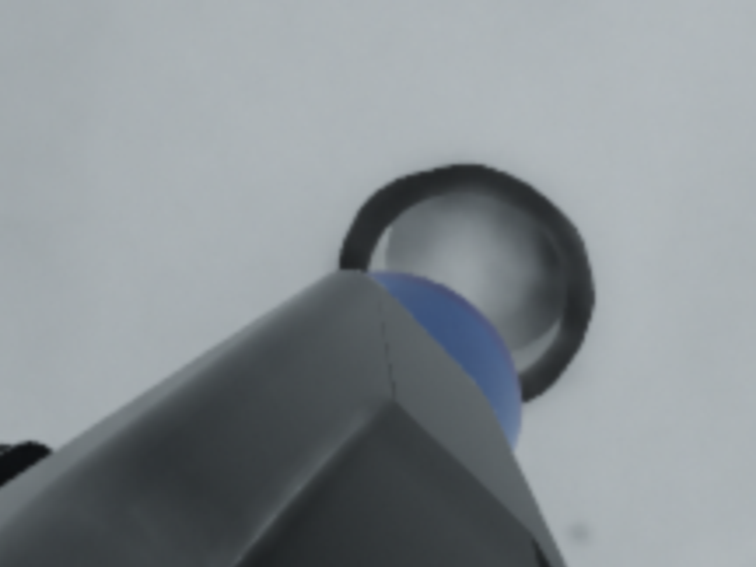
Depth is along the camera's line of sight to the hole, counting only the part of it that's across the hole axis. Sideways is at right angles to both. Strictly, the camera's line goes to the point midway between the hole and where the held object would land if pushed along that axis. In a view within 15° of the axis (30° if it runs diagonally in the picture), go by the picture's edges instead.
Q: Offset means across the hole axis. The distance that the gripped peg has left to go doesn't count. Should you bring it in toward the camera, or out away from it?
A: Out away from it
